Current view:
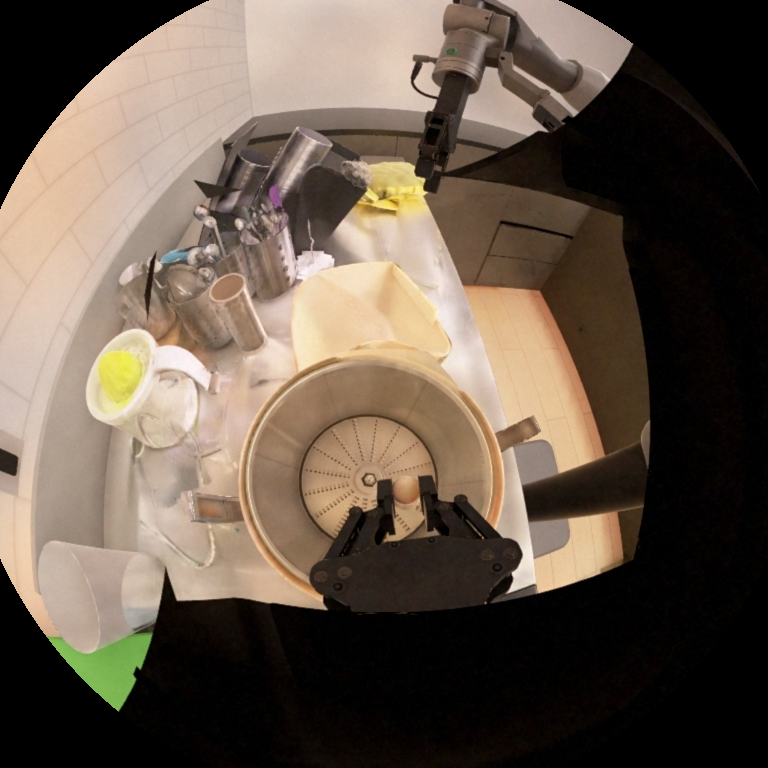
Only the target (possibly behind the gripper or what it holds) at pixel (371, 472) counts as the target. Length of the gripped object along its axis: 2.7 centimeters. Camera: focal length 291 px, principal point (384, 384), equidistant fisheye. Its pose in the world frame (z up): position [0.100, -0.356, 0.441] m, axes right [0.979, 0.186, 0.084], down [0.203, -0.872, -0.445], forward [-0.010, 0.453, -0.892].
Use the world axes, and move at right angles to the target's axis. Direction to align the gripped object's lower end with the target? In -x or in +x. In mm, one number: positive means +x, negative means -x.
-25.5
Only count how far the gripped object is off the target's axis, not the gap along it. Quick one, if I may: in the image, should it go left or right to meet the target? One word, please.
left
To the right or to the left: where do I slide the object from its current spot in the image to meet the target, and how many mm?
To the left, 22.9 mm
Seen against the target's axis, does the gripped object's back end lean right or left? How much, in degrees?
Left, 7°
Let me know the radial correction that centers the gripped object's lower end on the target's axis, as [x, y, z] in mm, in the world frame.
[-25.5, 11.7, 0.0]
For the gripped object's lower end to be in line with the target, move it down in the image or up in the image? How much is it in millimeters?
Up, 16.2 mm
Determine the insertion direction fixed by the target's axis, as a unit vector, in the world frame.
[0.00, 0.00, -1.00]
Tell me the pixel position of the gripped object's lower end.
(404, 494)
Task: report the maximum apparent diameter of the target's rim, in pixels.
242 px
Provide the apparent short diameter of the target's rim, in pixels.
234 px
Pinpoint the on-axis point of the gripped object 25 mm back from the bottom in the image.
(406, 490)
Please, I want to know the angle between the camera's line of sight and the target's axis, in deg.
9°
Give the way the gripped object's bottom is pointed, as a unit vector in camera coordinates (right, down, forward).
[0.03, 0.48, 0.88]
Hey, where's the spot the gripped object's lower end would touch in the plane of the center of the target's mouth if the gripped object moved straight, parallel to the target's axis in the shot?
(404, 495)
